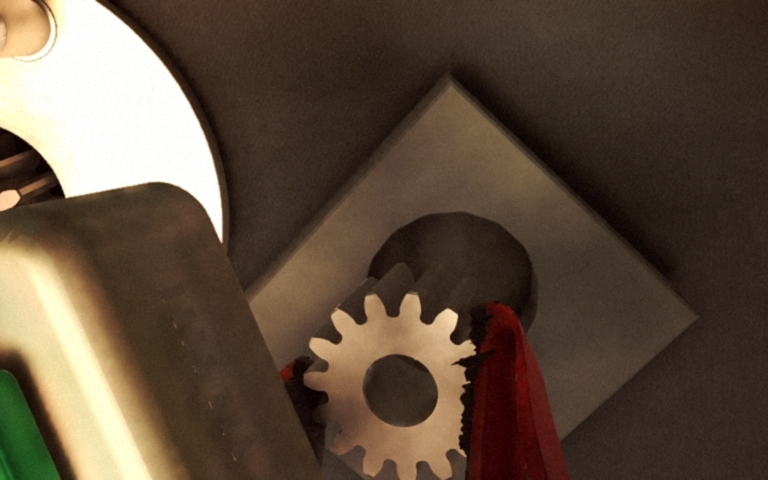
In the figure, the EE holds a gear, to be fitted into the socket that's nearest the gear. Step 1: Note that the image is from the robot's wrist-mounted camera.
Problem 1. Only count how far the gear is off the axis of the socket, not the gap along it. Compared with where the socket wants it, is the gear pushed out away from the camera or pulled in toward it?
Pushed out

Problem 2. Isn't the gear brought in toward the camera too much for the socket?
No

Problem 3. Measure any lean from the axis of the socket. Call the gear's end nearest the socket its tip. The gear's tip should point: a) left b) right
a

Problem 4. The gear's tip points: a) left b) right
b

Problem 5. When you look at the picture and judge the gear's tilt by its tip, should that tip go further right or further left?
The tip should go further left.

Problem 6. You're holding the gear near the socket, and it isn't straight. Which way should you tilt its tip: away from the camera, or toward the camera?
toward

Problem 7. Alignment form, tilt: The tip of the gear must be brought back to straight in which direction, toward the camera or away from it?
The tip must be brought back 4° toward the camera.

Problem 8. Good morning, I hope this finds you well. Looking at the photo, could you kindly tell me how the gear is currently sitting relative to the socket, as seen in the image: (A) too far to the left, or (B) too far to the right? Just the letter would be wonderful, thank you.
A
